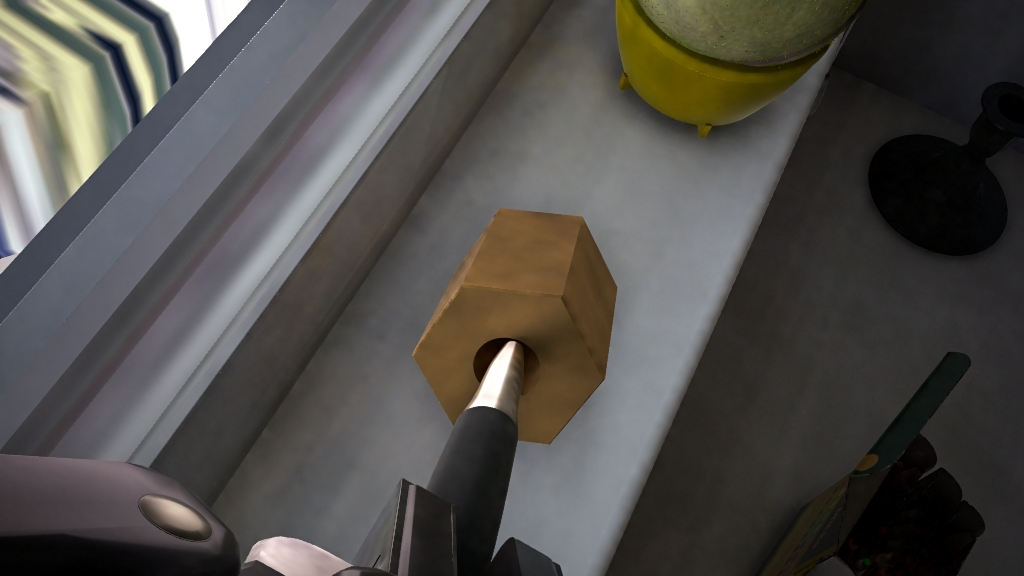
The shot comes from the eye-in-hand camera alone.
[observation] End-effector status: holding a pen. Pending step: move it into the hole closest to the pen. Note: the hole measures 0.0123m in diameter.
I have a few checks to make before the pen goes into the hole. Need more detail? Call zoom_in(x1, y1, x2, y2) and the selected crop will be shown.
zoom_in(400, 260, 630, 490)
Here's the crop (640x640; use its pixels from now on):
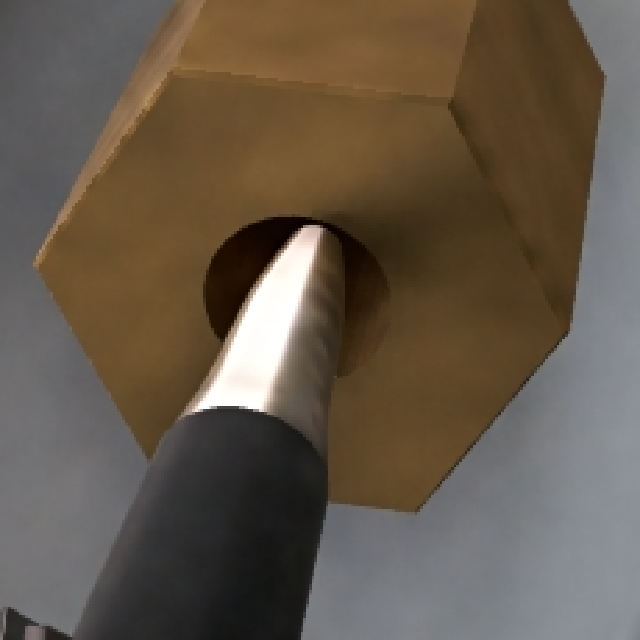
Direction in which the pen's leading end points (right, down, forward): [0.18, -0.50, 0.85]
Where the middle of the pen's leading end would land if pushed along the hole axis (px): [319, 238]

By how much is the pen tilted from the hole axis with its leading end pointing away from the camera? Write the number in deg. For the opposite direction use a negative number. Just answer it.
-6

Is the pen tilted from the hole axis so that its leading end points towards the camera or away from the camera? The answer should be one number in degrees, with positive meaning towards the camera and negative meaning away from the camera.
6
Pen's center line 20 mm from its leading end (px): [254, 438]
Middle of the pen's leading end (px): [316, 246]
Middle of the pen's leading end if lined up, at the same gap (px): [294, 310]

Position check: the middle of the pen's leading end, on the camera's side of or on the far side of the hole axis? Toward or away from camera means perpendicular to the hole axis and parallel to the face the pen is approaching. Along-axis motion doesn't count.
Camera's side

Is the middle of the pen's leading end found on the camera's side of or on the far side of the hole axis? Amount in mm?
4.9 mm to the camera's side
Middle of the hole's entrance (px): [297, 301]
